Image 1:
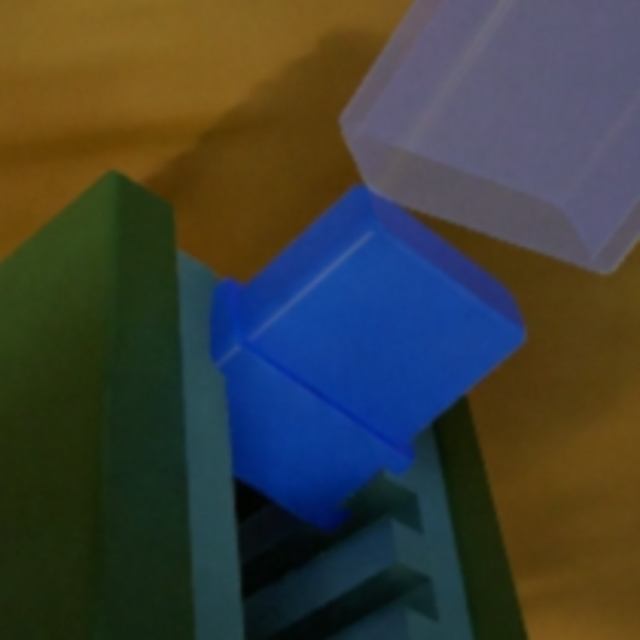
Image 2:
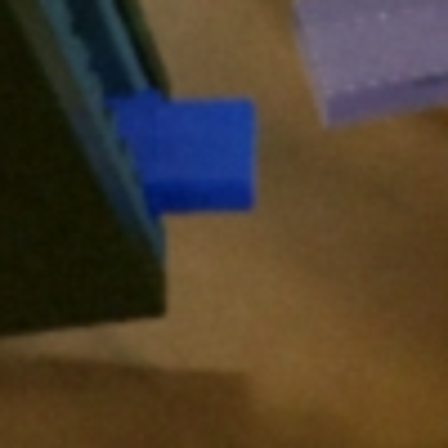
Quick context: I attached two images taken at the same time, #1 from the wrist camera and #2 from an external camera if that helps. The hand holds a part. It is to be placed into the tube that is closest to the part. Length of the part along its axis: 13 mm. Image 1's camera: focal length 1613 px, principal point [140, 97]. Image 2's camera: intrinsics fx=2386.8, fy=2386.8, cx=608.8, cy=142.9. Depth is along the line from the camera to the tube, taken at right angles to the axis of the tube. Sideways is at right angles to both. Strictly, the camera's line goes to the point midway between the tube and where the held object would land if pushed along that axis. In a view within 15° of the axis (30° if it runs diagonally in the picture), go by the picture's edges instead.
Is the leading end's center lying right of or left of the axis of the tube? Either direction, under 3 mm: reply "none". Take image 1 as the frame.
none
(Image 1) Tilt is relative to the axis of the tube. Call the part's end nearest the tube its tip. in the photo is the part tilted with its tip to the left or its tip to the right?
right
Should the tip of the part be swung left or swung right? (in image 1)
It should be swung left.
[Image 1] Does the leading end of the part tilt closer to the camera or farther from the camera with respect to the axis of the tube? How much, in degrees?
Farther, 7°
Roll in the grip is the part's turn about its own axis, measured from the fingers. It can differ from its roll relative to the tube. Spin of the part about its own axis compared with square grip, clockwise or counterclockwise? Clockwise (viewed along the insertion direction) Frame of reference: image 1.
Counterclockwise
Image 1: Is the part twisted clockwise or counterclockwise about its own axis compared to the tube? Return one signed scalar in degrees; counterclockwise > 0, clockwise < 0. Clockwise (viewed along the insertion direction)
8
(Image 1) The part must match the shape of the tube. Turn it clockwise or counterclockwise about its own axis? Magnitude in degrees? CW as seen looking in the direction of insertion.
Clockwise, 8°
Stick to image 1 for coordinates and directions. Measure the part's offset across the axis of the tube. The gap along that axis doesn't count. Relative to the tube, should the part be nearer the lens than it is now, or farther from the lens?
Nearer
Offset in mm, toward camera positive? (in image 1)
-6.3 mm
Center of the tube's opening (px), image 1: [474, 198]
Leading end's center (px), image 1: [446, 257]
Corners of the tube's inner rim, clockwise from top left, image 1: [348, 129], [559, 204], [598, 266], [378, 191]
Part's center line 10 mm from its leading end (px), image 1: [277, 407]
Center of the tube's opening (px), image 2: [308, 62]
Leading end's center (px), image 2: [254, 154]
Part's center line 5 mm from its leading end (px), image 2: [188, 156]
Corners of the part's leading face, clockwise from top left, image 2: [254, 95], [256, 127], [254, 215], [252, 184]
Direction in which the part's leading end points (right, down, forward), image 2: [0.99, -0.02, 0.10]
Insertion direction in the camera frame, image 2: [0.94, -0.20, 0.26]
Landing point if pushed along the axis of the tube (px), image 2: [322, 140]
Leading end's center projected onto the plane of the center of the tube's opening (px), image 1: [520, 155]
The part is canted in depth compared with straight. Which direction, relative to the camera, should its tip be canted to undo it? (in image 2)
Away from the camera
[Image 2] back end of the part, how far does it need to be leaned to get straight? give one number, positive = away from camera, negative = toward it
-10°
